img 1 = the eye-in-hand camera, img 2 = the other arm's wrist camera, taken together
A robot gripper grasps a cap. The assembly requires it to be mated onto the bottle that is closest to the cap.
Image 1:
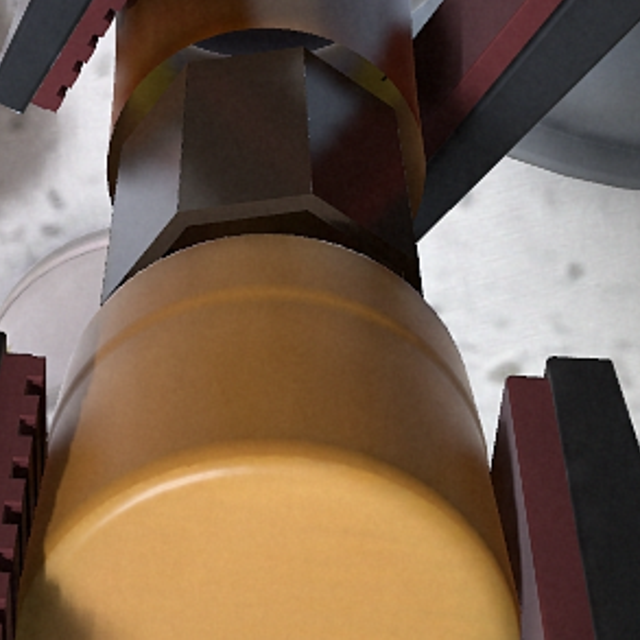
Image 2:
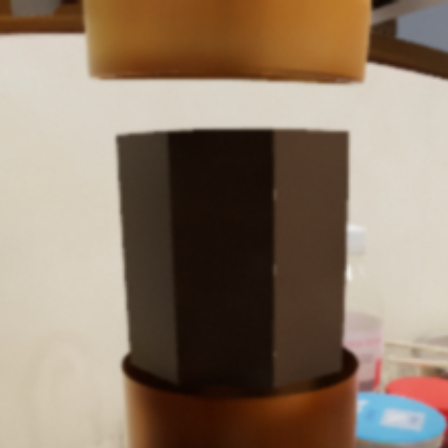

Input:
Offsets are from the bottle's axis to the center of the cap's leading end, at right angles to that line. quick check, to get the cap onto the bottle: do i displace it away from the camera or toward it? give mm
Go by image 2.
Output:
toward the camera, 2 mm
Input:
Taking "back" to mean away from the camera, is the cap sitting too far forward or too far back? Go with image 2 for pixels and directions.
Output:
too far back
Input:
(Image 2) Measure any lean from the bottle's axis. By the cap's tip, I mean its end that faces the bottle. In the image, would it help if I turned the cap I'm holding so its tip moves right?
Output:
Yes
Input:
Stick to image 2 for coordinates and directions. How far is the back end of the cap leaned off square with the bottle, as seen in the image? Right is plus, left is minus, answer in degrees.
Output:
2°
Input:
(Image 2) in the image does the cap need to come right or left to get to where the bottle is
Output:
right
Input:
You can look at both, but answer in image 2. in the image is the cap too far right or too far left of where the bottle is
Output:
too far left
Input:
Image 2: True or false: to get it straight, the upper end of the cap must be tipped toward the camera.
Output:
False
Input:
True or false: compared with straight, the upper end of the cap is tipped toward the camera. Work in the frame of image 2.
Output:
True
